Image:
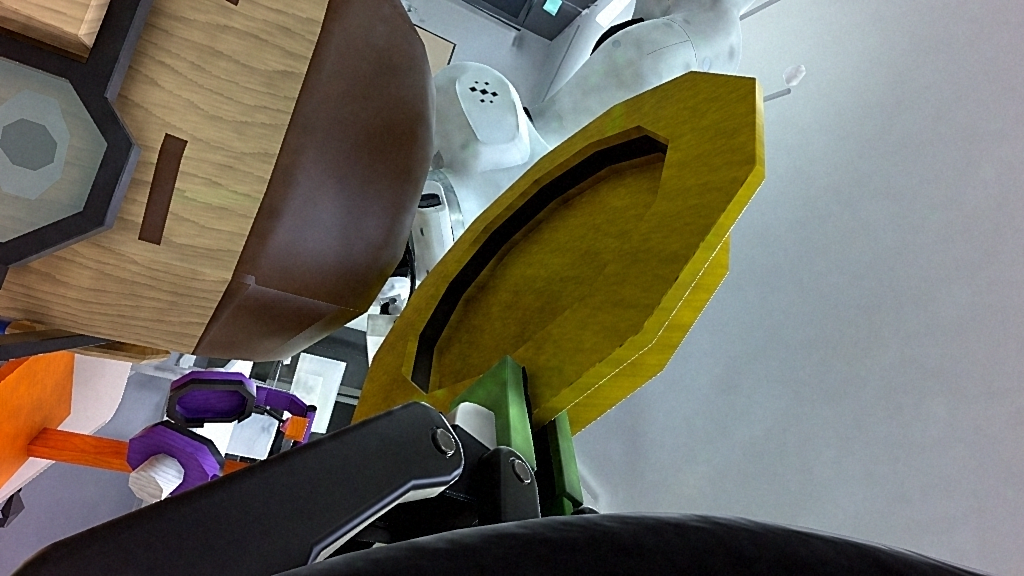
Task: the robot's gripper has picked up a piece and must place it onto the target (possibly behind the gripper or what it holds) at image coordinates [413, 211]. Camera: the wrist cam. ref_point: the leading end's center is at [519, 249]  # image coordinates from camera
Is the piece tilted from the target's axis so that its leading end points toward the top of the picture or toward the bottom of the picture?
Up
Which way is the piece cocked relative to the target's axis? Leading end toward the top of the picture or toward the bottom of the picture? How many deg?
Up, 24.8°
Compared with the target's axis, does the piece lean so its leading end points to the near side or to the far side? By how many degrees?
Near side, 4.1°
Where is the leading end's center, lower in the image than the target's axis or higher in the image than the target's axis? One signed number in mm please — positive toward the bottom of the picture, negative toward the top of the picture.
0.7
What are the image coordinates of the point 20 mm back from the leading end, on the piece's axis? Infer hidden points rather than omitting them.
[551, 281]
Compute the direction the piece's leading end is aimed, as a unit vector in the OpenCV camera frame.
[-0.68, -0.65, -0.35]
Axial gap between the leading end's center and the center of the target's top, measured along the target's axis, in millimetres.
45.2 mm
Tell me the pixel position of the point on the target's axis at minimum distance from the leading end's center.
[520, 247]
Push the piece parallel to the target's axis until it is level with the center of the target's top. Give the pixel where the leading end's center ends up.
[413, 212]
